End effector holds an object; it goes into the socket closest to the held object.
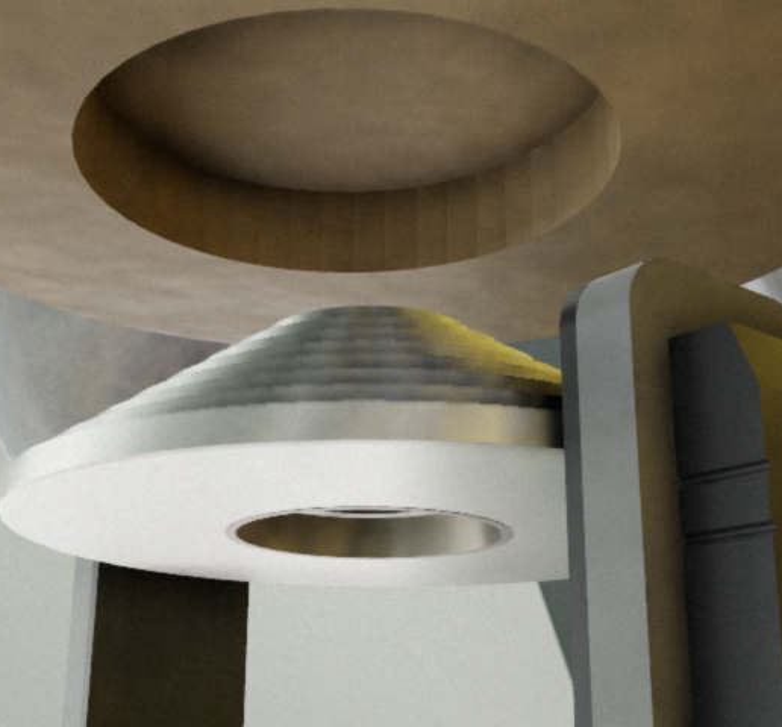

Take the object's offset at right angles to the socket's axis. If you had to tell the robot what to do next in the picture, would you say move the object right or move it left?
I'd say move it left.

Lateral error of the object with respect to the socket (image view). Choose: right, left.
Right

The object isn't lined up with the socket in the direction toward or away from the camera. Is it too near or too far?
Too near
